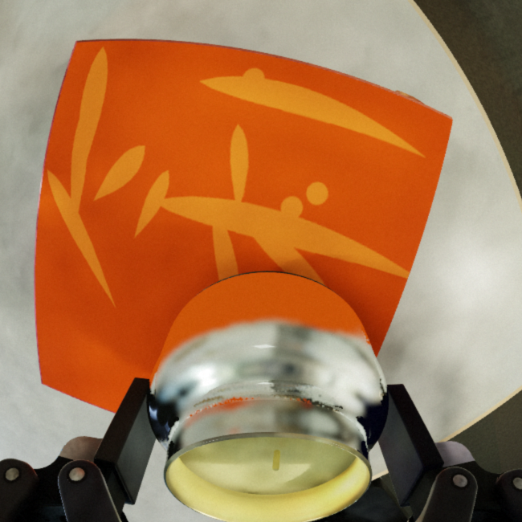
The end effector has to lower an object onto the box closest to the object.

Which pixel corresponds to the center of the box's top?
[299, 294]
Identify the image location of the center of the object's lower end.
[267, 357]
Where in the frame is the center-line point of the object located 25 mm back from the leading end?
[267, 402]
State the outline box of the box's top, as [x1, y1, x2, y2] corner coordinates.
[169, 48, 455, 464]
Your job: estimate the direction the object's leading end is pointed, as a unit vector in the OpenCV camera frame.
[-0.01, -0.47, 0.88]
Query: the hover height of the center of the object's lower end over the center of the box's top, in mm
26.2
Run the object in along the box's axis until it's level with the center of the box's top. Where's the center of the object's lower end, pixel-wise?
[268, 331]
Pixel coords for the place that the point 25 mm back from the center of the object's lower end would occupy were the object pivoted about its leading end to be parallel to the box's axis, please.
[266, 393]
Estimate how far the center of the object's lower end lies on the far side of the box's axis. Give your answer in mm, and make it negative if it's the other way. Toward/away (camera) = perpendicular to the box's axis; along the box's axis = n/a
17.2
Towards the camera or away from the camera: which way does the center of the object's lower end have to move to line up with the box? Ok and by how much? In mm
17.2 mm towards
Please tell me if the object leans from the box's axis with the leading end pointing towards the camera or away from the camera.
towards
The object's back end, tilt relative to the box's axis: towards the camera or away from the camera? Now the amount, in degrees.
10° away
